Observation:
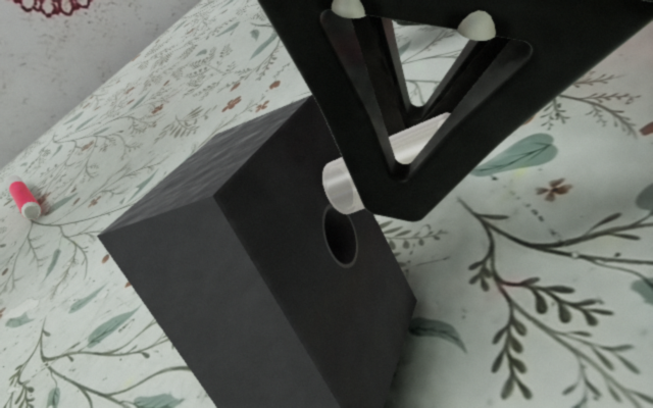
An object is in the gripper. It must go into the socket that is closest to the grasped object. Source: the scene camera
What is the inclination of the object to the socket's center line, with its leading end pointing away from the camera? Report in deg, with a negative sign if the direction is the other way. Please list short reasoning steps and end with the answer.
If it were straight, the object would be seen about 63° from end-on
It's seen about 58° from end-on
Its tail end leans 63 - 58 = 5° closer to the camera, so its leading end points farther from the camera
Final answer: +5
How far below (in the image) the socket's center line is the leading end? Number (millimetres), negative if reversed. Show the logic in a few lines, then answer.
Leading end at (339,188), socket at (340,235)
Gap along the axis ≈ 3.0 mm
Pushed straight in, it lands at (330,191)
Its miss has a component of 45.2 px up in the image
Scale that way ≈ 3.62 px/mm
Offset = 45.2 / 3.62 = 12.5 mm
Final answer: -12.5
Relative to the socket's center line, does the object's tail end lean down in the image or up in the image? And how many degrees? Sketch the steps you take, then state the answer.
Leading end at (339,188)
20 mm back along its center line: (401,163)
If it were straight, that would be at (405,167)
The difference has a component of 4.8 px up in the image
At about 3.88 px/mm, that's 4.8 / 3.88 = 1.2 mm
Its tail end leans asin(1.2 / 20) = 3° that way, so its leading end points down in the image
Final answer: 3° up
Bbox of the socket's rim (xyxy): [324, 206, 355, 264]
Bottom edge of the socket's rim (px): (349,263)
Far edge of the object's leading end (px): (353,184)
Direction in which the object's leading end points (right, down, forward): [-0.78, 0.30, 0.55]
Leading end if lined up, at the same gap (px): (350,232)
